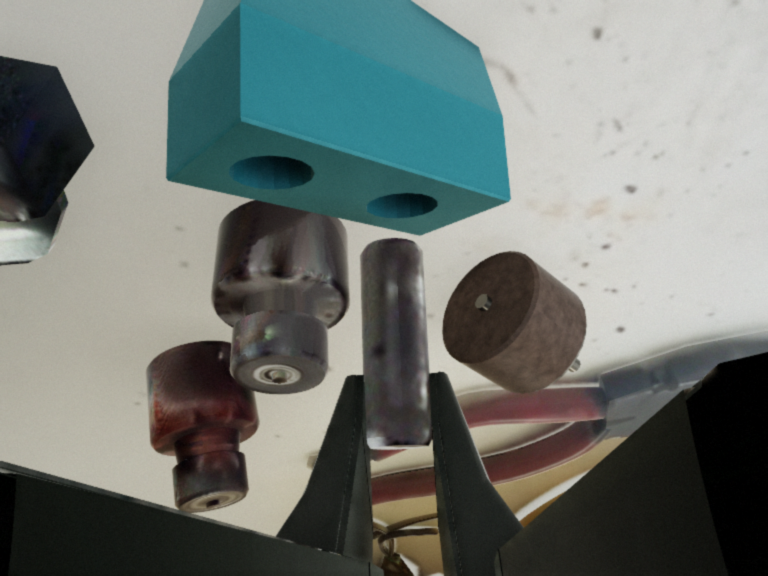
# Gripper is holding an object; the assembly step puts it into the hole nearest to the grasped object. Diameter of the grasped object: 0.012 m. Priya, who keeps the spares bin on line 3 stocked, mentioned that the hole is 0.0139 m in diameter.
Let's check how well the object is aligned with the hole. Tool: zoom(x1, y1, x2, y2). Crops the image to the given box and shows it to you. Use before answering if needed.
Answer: zoom(220, 160, 550, 490)
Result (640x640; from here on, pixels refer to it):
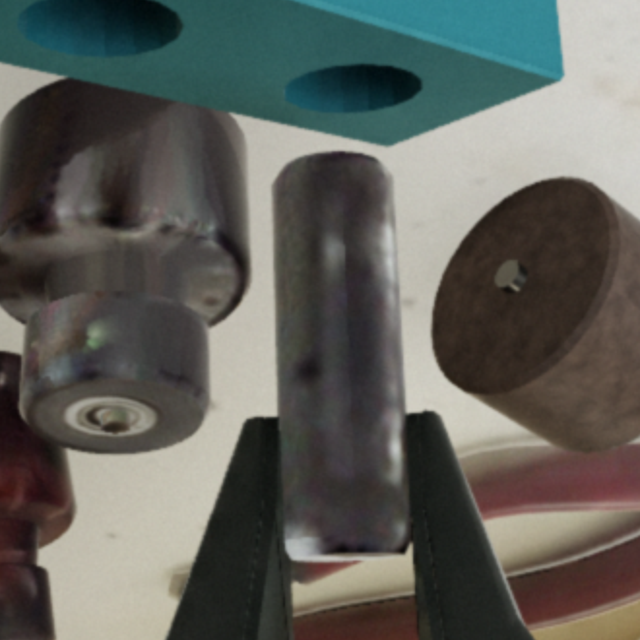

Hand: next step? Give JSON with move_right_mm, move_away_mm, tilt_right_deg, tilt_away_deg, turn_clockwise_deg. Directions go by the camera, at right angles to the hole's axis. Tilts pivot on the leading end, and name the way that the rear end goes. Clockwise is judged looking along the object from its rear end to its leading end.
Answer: {"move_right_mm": 2.5, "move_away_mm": -0.5, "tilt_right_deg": 1, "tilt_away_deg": 5, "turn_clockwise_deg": 0}
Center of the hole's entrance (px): (352, 89)
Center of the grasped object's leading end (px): (332, 170)
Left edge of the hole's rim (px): (282, 94)
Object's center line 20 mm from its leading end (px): (340, 367)
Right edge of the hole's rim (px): (423, 85)
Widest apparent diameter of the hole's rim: 139 px
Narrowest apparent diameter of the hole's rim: 48 px
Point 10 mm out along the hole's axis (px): (358, 185)
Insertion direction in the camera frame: [-0.05, -0.97, 0.22]

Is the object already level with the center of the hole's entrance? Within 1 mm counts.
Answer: No
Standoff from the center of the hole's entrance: 8 mm
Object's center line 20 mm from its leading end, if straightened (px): (343, 370)
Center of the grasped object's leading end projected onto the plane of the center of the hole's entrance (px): (328, 93)
